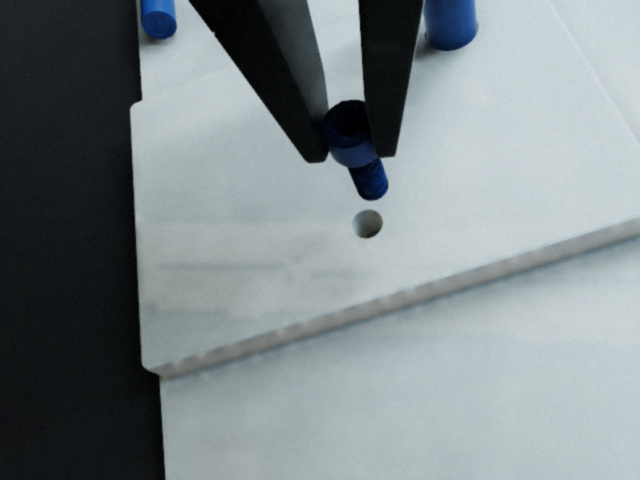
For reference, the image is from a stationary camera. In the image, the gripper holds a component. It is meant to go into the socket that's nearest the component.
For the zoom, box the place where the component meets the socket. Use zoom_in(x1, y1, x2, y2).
zoom_in(290, 100, 450, 260)
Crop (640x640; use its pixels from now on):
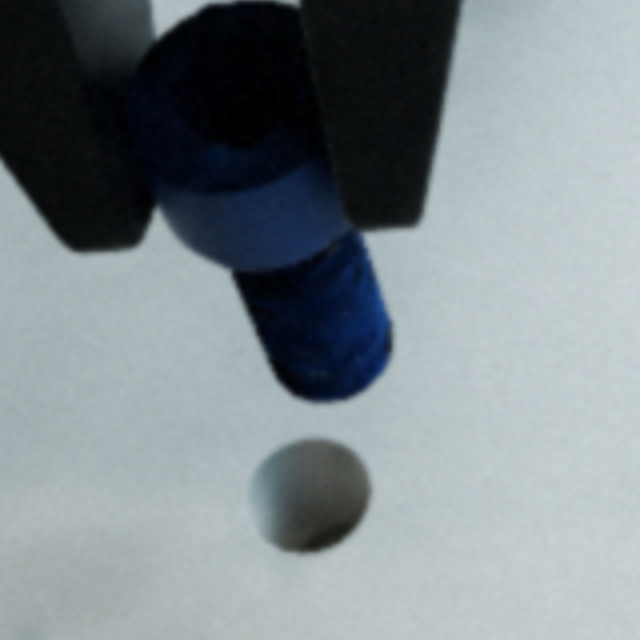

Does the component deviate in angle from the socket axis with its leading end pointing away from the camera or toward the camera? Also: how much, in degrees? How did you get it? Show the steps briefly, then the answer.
Leading end at (333, 351)
20 mm back along its center line: (271, 182)
If it were straight, that would be at (260, 176)
The difference has a component of 9.6 px toward the camera
At about 14.08 px/mm, that's 9.6 / 14.08 = 0.7 mm
Its tail end leans asin(0.7 / 20) = 2° that way, so its leading end points away from the camera
Final answer: Away, 2 degrees

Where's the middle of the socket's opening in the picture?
(306, 495)

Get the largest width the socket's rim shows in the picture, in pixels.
125 px

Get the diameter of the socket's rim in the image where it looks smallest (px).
108 px

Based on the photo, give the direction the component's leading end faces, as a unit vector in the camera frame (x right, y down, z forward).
[0.26, 0.40, 0.88]

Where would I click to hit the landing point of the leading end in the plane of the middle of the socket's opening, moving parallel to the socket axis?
(383, 470)

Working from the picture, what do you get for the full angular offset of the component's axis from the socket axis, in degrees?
2 degrees
